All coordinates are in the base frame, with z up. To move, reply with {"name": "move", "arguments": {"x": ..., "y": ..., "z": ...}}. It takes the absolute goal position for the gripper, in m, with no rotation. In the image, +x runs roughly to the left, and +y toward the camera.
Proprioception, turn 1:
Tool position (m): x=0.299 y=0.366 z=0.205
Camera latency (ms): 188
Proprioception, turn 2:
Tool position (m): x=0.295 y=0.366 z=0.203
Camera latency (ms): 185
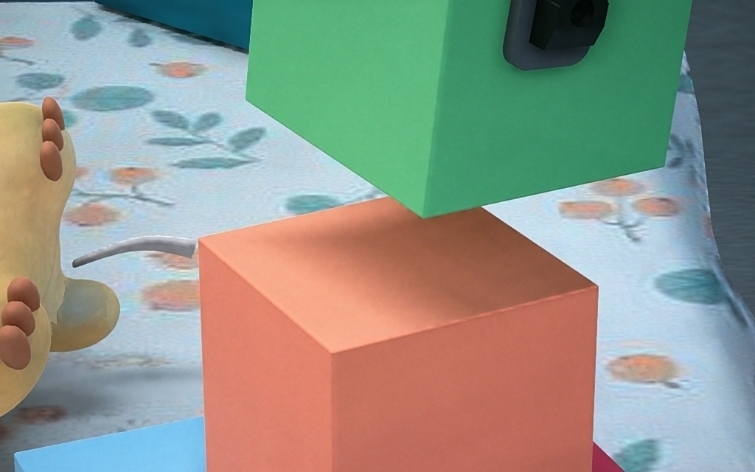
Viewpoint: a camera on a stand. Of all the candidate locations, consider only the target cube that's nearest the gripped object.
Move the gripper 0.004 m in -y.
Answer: {"name": "move", "arguments": {"x": 0.295, "y": 0.362, "z": 0.203}}
